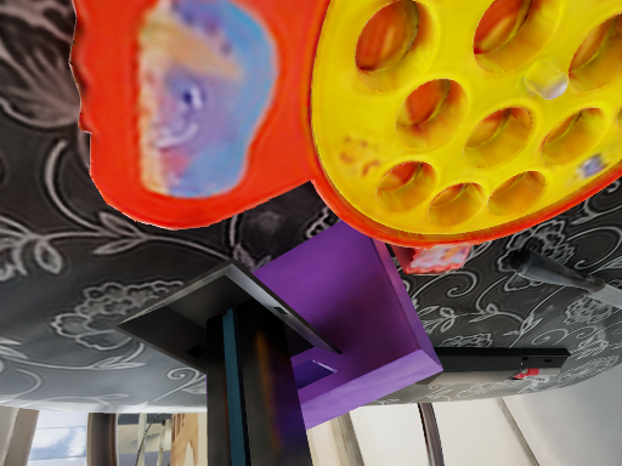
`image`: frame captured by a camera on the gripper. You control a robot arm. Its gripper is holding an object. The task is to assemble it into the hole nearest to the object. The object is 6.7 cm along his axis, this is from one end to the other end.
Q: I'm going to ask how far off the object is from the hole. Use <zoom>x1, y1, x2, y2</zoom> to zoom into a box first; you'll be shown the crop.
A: <zoom>100, 176, 390, 466</zoom>
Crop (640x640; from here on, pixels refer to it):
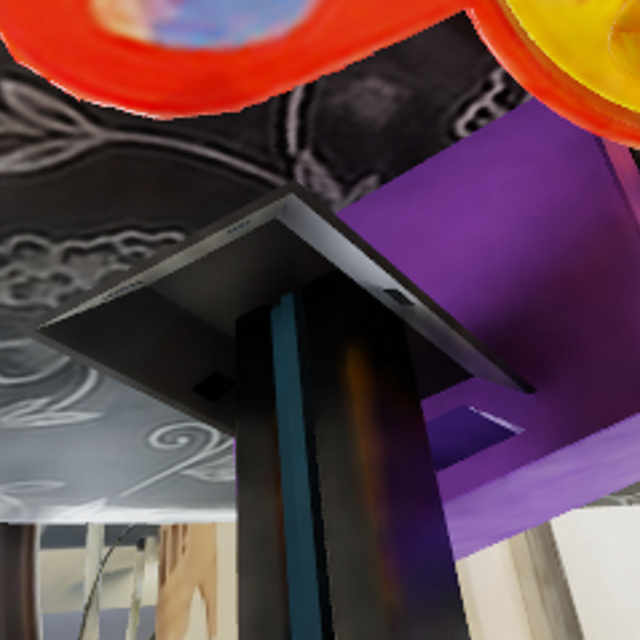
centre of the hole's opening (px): [415, 454]
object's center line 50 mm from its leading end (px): [240, 291]
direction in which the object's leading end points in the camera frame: [0.46, 0.56, 0.69]
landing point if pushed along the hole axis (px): [430, 418]
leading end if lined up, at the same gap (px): [410, 452]
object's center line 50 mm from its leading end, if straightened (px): [219, 315]
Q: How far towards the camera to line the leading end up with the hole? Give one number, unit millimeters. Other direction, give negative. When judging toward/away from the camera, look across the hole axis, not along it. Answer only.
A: -0.1
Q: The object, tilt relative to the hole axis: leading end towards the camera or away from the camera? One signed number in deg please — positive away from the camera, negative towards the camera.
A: +1
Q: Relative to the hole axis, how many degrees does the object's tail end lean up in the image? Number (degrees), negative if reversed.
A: +4
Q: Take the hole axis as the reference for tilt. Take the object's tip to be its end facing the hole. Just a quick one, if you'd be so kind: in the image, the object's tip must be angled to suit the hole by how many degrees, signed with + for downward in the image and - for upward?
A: -4°
